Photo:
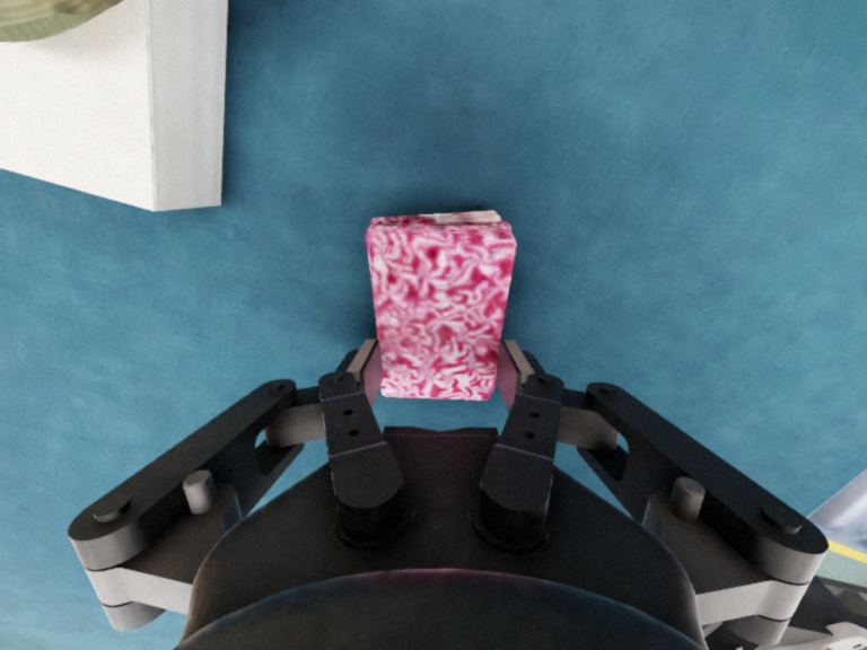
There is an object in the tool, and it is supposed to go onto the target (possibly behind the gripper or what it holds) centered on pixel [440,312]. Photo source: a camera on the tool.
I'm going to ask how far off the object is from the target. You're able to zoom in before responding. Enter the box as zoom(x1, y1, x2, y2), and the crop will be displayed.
zoom(290, 150, 600, 460)
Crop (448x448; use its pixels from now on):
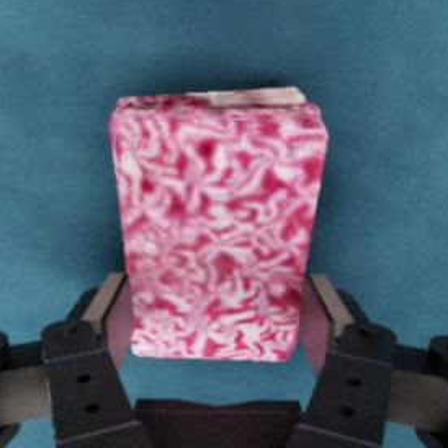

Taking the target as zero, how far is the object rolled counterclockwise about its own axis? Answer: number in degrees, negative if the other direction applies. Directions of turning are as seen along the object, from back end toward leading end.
0

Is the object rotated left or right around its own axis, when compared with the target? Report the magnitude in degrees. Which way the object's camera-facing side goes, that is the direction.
0 deg

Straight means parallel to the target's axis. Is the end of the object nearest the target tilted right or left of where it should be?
right

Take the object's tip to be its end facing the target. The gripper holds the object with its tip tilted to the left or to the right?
The tip is tilted to the right.

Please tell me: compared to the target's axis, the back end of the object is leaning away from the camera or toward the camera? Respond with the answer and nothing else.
away

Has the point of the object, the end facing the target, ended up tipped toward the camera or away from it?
Toward the camera

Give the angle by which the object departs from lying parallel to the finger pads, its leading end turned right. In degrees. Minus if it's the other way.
0

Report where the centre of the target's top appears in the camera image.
(217, 234)

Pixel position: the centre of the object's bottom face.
(217, 244)

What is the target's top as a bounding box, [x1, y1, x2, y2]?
[116, 95, 311, 344]

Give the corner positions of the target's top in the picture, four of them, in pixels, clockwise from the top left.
(116, 101), (311, 95), (297, 340), (142, 344)

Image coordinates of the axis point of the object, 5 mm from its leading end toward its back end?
(217, 252)

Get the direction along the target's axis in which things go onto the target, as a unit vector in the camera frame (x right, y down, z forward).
[0.00, -0.40, 0.92]

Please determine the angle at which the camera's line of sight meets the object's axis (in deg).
31 deg

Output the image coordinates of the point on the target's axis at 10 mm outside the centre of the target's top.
(217, 245)

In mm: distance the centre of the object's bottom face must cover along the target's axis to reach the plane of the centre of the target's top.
7.8 mm

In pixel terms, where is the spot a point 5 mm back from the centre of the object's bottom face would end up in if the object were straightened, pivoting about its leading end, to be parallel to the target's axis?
(217, 250)

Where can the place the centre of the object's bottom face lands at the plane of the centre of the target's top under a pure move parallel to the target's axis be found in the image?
(216, 235)
